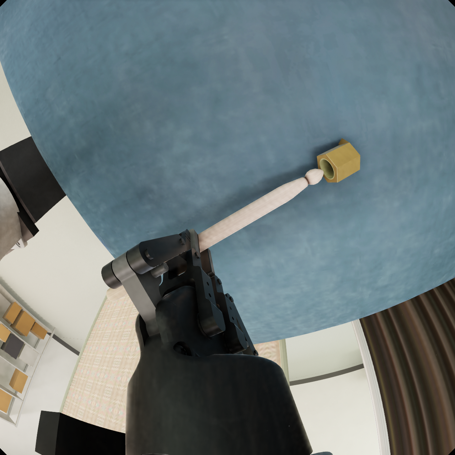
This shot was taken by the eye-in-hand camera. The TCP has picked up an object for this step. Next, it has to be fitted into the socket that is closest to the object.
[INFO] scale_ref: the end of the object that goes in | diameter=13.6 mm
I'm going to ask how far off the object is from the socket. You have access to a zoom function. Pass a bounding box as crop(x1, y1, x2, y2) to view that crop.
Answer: crop(270, 120, 370, 220)
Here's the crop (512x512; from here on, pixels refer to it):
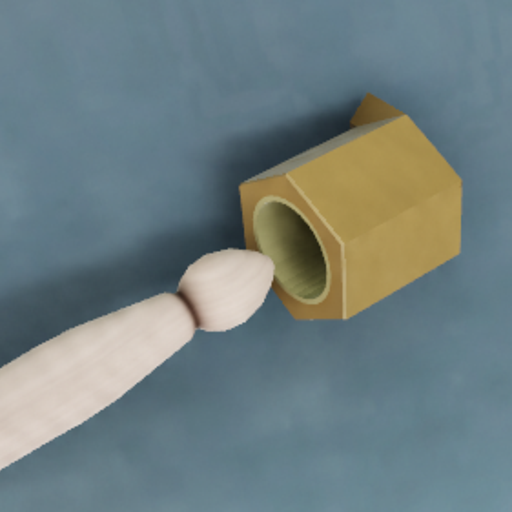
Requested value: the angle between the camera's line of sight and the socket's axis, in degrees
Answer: 58
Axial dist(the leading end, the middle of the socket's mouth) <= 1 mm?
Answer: yes
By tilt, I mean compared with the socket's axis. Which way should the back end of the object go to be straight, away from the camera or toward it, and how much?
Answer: Toward the camera, 6 degrees.
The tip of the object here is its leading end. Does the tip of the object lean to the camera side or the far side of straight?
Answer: It leans to the camera side, by 6°.
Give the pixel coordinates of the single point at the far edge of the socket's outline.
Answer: (267, 263)
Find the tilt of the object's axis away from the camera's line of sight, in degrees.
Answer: 65
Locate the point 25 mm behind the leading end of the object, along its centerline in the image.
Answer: (161, 326)
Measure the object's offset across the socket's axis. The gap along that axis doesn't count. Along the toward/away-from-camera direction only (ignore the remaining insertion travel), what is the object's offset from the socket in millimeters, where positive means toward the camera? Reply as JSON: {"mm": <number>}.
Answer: {"mm": -7.4}
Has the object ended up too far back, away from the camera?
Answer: Yes
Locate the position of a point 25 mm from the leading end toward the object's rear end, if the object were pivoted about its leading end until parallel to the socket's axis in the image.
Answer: (163, 319)
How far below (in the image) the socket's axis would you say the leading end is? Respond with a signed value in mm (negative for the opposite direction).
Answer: 0.1
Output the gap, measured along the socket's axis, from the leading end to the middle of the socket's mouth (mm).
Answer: 0.3
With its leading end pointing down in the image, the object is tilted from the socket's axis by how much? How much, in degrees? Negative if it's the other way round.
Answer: -2
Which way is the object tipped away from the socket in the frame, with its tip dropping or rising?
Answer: rising
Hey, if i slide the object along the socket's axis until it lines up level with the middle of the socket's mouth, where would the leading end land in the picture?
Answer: (272, 260)
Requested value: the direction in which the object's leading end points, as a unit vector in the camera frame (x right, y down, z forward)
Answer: [0.86, -0.51, -0.07]
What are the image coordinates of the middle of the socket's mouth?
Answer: (290, 250)
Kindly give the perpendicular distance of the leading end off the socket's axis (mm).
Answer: 7.4
